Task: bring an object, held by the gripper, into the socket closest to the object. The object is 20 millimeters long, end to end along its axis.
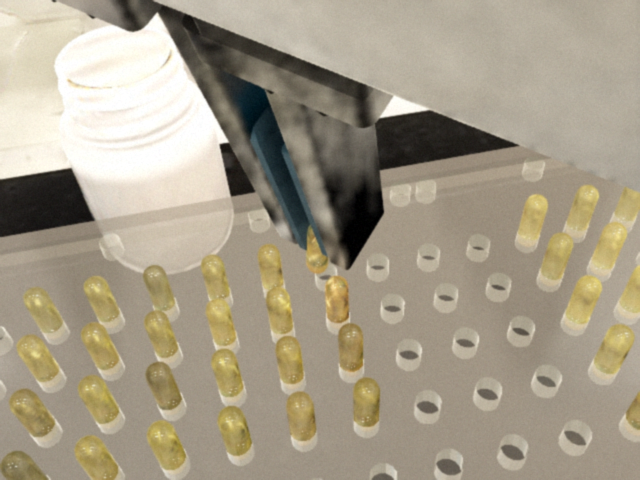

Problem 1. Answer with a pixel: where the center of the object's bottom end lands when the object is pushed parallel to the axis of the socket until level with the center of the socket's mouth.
(318, 281)
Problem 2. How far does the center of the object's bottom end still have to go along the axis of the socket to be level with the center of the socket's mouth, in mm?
5 mm
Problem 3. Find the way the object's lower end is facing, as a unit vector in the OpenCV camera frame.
[-0.01, 0.64, 0.77]
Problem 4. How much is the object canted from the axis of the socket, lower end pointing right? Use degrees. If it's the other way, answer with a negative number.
-3
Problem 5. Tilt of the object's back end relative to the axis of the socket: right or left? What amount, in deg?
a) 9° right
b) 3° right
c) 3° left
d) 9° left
b
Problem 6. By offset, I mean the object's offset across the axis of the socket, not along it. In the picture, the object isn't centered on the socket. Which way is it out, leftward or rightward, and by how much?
Leftward, 2 mm
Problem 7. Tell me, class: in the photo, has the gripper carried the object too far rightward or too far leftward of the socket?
It has carried it too far leftward.
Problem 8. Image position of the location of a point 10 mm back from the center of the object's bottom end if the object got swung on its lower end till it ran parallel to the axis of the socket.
(315, 245)
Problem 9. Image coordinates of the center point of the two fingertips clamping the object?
(331, 223)
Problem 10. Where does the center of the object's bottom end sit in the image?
(317, 269)
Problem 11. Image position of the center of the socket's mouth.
(325, 271)
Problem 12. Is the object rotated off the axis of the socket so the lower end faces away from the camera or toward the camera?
away
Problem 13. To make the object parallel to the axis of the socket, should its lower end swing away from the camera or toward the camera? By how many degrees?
toward, 3°
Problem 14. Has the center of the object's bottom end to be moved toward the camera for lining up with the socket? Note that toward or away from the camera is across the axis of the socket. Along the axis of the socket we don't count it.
no
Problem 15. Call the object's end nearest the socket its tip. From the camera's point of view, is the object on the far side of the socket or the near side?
The near side
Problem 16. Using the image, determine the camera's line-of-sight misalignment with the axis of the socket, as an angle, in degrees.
40°
